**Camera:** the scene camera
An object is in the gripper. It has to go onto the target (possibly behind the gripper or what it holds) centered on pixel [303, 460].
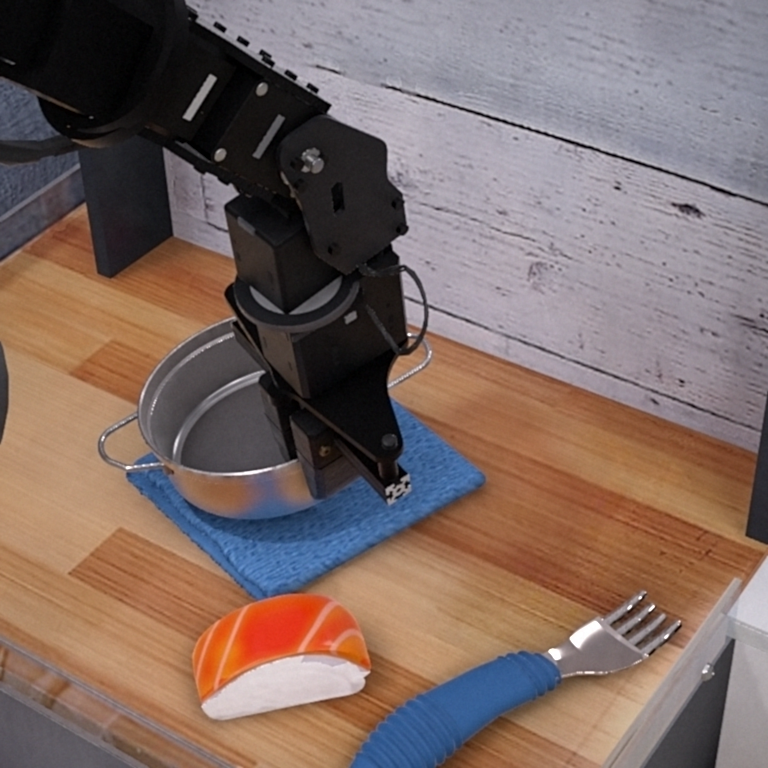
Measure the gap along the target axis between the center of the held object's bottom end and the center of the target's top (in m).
0.0106 m
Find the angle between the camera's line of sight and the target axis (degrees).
50 deg
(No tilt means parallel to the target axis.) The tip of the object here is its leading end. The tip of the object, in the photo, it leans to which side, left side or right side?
right
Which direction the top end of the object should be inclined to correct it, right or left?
It should be inclined to the right.
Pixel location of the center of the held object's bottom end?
[276, 442]
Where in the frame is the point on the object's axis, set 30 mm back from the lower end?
[258, 389]
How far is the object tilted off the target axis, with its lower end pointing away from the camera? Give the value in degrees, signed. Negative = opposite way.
3
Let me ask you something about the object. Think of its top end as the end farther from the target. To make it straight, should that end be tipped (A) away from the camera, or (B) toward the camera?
A
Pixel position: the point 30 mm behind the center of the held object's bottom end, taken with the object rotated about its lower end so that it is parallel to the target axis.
[271, 385]
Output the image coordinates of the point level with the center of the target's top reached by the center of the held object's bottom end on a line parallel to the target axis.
[277, 461]
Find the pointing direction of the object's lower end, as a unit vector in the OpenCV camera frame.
[0.19, 0.74, 0.65]
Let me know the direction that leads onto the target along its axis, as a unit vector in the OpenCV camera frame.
[0.02, 0.79, 0.61]
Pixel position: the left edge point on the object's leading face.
[171, 464]
